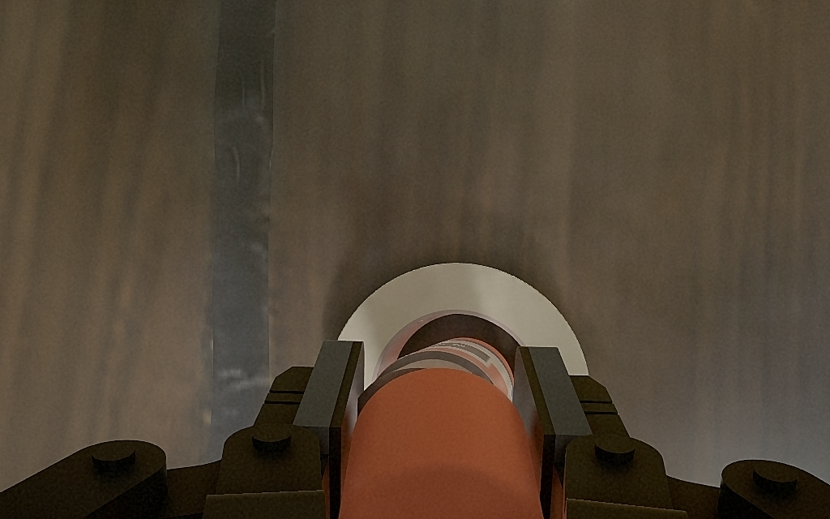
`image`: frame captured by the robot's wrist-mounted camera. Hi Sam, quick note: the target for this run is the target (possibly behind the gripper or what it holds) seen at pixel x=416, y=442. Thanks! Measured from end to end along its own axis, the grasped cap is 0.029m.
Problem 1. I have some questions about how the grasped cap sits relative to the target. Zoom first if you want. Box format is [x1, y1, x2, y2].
[240, 159, 600, 519]
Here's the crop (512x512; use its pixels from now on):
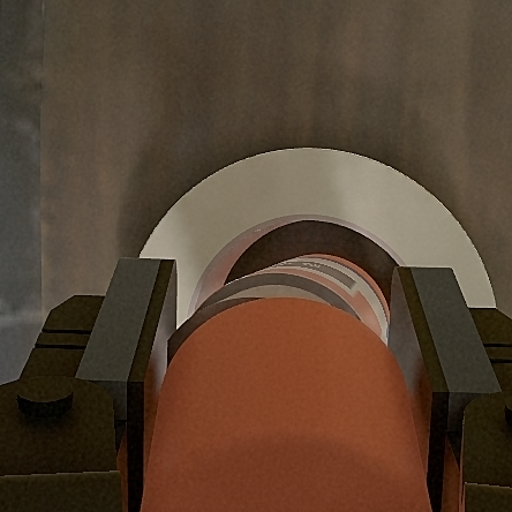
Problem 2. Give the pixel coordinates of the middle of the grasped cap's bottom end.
[283, 413]
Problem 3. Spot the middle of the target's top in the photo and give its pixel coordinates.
[251, 403]
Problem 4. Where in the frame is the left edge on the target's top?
[147, 401]
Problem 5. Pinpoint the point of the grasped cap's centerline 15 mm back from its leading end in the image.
[285, 486]
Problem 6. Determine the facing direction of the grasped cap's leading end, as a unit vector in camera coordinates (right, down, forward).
[0.02, -0.27, 0.96]
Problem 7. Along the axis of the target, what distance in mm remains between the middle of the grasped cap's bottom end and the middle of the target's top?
Can't tell exactly from nearly end-on: probably 0 to 16 mm. A side view would settle it.
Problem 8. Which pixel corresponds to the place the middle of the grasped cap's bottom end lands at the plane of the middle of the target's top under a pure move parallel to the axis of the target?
[289, 404]
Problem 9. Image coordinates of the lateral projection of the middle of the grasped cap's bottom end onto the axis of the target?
[244, 411]
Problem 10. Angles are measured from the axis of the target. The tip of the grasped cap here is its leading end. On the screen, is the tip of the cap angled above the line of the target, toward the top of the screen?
Yes
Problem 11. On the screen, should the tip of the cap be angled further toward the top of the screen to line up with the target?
No
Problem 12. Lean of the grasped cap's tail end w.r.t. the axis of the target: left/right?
right
